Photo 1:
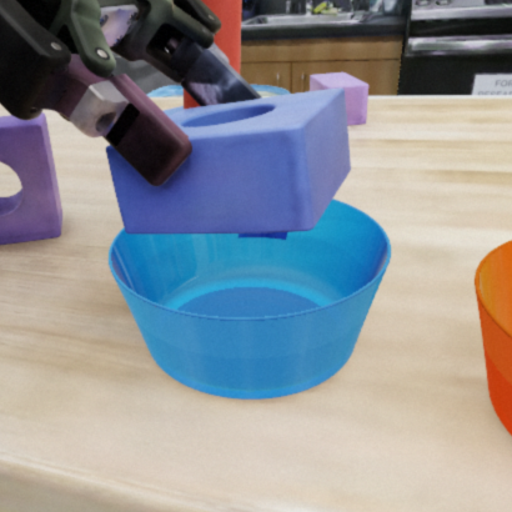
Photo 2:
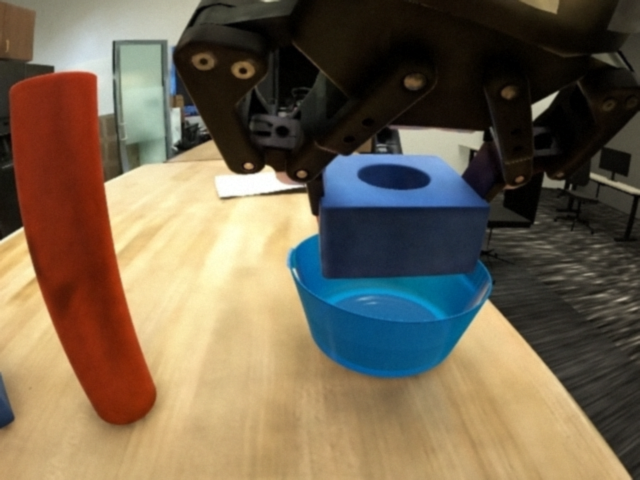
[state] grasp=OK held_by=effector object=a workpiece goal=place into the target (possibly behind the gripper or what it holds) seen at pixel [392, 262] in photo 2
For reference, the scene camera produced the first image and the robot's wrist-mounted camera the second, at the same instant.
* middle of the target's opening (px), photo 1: (245,242)
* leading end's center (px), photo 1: (244,202)
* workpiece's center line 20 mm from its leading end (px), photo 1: (237,156)
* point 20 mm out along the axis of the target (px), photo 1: (243,199)
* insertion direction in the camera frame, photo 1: [0.08, 0.88, 0.47]
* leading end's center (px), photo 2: (387,237)
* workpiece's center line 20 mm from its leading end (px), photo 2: (390,205)
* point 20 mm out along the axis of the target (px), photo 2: (396,230)
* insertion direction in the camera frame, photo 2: [-0.02, 0.92, 0.38]
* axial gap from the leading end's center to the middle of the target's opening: 16 mm
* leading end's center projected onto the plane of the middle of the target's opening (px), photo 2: (384,263)
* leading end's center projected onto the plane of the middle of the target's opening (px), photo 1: (245,236)
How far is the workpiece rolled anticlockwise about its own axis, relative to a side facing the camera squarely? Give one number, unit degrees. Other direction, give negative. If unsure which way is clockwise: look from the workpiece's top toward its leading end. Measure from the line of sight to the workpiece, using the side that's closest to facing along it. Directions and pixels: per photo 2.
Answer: 13
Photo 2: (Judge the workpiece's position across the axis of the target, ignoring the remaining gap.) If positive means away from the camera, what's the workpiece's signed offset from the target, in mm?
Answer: -3 mm
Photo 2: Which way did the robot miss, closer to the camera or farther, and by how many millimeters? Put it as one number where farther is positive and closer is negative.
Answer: -3 mm
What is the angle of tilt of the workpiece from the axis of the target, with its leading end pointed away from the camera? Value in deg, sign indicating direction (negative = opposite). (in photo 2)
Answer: 9
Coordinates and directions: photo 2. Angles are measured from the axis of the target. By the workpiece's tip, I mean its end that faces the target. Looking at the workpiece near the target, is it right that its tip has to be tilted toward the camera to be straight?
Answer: Yes
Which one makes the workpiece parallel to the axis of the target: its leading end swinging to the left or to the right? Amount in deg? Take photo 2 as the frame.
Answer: 0°
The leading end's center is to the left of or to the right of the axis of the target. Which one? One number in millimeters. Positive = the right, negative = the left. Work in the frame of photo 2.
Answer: -5
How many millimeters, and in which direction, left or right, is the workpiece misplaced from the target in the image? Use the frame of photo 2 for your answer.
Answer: 5 mm, left
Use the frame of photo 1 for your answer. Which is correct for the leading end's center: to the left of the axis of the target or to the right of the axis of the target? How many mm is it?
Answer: 0 mm
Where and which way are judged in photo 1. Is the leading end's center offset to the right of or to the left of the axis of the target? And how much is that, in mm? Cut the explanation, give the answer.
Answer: 0 mm
